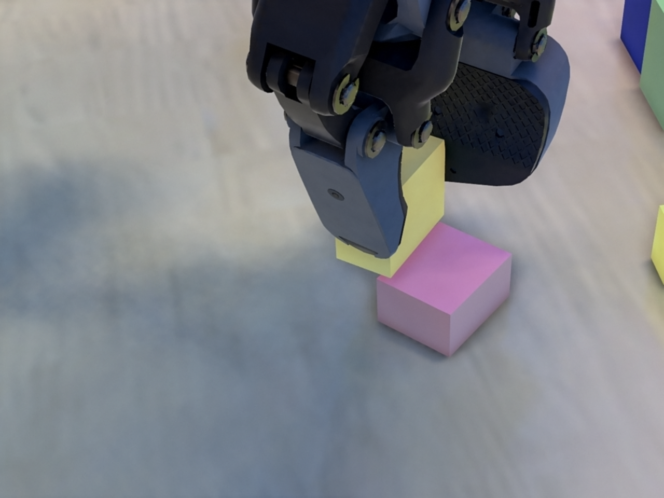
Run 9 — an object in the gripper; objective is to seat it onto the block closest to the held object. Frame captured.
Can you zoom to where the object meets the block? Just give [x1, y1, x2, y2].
[210, 100, 600, 490]
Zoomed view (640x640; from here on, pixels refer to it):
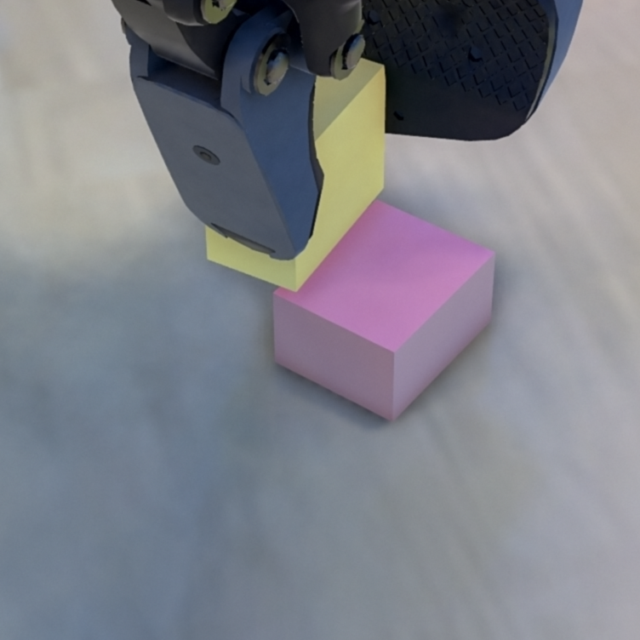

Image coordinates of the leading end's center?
[297, 222]

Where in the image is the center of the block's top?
[384, 272]

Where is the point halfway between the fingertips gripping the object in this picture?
[307, 195]

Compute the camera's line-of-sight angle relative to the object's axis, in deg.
50 deg

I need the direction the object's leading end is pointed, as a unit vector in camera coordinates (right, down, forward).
[0.05, 0.76, 0.65]

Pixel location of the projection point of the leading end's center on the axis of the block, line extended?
[385, 264]

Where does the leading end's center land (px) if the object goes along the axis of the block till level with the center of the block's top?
[297, 230]

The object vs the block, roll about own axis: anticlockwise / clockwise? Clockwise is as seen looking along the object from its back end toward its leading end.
Anticlockwise

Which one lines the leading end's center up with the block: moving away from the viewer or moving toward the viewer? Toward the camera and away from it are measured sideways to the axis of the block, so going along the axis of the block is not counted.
Toward

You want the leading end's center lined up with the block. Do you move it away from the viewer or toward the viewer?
Toward

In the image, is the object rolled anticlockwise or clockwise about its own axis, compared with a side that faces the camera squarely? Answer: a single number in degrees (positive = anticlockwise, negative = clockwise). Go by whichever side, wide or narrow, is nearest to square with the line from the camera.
-30
